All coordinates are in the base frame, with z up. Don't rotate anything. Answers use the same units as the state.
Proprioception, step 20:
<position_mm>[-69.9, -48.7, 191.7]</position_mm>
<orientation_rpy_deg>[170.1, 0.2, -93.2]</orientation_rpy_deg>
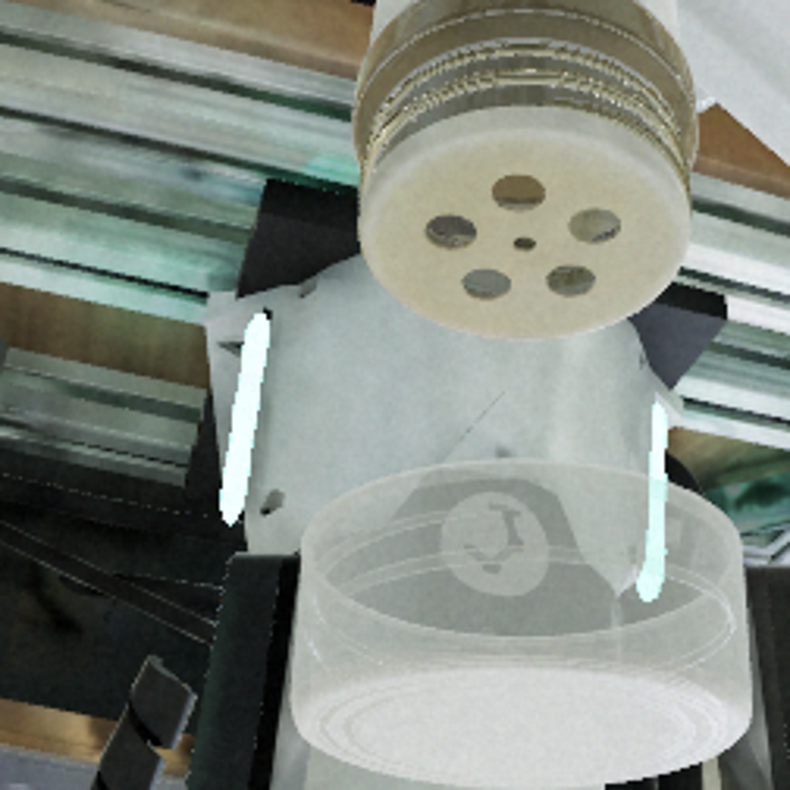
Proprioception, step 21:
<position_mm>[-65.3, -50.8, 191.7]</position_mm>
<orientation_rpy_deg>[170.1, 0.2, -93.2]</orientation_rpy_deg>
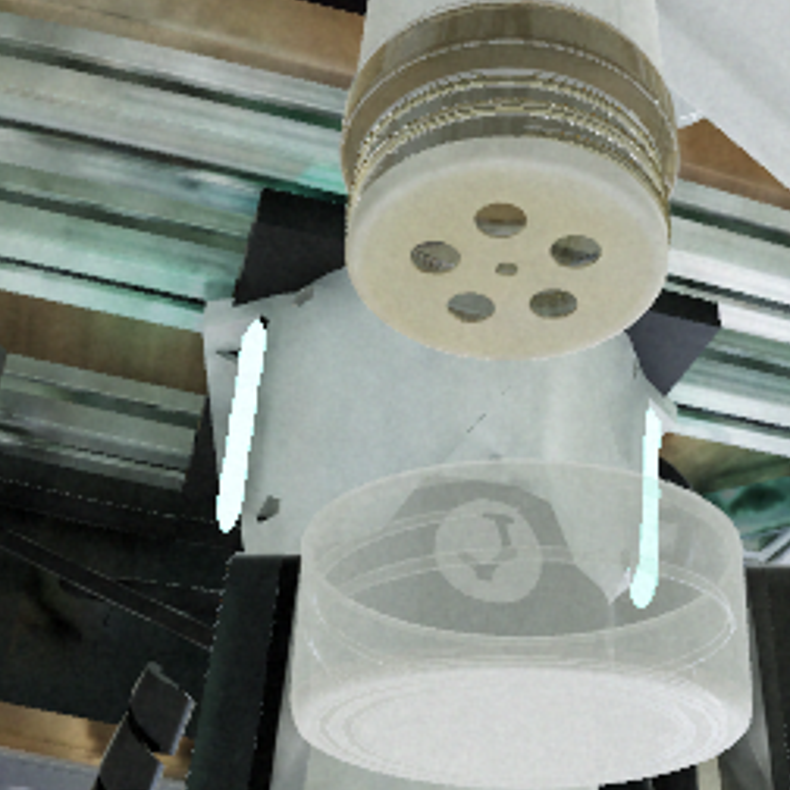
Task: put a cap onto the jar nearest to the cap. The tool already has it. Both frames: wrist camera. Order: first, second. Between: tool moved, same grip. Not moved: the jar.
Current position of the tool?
[-65.3, -50.8, 191.7]

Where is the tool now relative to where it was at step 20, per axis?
[4.6, -2.1, 0.0]
